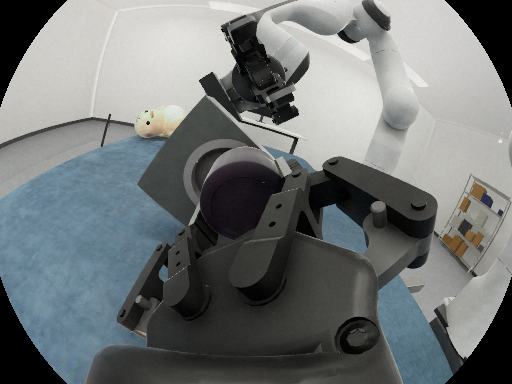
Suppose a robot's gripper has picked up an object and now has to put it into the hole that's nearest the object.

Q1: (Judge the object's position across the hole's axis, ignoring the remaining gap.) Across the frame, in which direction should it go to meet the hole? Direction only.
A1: left

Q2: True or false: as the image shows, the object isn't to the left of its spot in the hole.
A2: True

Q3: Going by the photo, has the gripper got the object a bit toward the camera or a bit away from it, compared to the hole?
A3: A bit toward the camera, 7.6 mm.

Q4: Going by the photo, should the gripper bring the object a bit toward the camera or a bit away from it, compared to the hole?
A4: A bit away from the camera, 7.6 mm.
